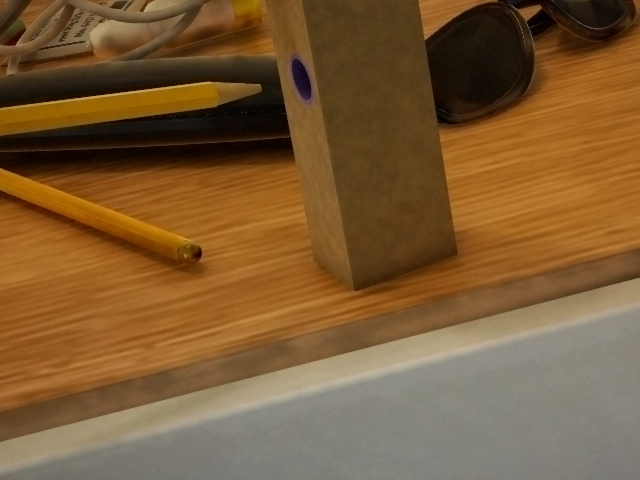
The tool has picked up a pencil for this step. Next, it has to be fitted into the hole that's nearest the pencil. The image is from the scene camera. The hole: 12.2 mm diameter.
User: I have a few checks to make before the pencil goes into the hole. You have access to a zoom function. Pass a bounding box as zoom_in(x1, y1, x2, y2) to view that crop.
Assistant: zoom_in(160, 0, 360, 200)
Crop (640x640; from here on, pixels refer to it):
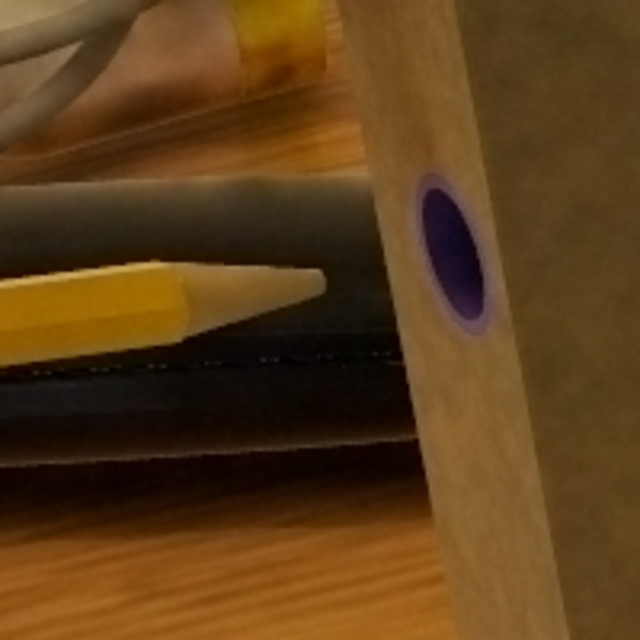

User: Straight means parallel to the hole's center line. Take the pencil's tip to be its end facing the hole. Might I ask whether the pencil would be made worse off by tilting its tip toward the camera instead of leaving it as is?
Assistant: No

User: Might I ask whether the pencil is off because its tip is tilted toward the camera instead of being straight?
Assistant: No

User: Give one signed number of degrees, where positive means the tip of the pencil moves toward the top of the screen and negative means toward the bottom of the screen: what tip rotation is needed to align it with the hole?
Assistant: 9

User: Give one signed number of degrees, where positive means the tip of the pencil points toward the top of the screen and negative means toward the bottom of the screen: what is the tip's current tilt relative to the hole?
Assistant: -9
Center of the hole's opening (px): (453, 254)
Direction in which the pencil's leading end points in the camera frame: [0.88, -0.15, 0.45]

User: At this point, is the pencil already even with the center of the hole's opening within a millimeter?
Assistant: No
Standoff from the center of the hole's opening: 13 mm
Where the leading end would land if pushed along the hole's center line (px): (453, 239)
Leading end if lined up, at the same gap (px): (321, 297)
